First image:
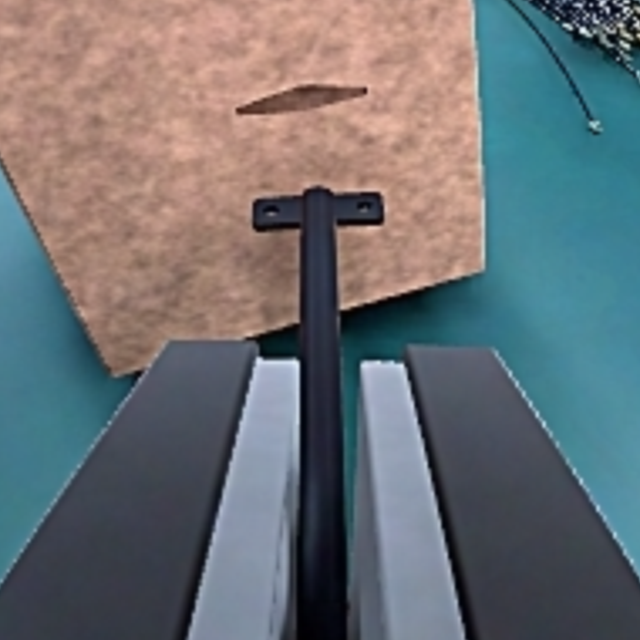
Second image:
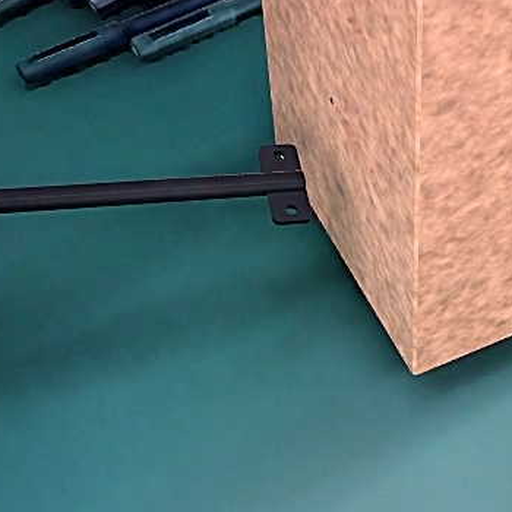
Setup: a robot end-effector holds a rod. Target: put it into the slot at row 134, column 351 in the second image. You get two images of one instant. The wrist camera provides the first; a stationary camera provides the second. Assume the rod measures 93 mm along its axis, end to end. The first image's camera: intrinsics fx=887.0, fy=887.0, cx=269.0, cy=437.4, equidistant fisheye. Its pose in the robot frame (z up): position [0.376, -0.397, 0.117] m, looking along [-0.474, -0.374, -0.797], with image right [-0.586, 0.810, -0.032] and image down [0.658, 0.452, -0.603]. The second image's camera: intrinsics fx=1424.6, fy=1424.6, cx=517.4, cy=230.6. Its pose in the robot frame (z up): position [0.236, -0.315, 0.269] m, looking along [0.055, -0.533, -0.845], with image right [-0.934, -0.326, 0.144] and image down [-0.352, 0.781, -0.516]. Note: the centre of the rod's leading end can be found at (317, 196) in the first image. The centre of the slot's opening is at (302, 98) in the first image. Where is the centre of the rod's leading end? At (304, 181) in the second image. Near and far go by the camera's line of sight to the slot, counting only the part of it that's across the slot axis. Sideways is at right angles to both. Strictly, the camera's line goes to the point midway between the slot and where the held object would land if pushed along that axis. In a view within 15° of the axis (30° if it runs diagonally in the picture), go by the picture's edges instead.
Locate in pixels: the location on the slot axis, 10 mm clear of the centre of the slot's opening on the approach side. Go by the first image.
(319, 135)

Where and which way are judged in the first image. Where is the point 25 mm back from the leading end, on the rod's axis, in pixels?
(318, 300)

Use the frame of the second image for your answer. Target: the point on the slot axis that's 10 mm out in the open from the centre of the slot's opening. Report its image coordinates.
(301, 151)

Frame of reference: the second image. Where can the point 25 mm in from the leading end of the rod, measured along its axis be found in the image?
(169, 190)

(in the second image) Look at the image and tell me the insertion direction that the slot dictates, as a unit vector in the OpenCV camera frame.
[0.87, -0.34, 0.36]

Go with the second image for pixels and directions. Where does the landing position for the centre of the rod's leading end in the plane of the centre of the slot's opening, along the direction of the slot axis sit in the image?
(348, 165)

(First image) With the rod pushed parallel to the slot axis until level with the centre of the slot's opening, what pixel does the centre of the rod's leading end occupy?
(302, 159)

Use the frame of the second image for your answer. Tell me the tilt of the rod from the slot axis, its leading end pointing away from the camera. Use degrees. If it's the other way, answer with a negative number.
0

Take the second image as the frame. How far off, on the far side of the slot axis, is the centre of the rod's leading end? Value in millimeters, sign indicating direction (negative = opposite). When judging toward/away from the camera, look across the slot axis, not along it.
9

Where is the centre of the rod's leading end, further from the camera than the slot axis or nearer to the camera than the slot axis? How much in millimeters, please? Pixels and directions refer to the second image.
9 mm further
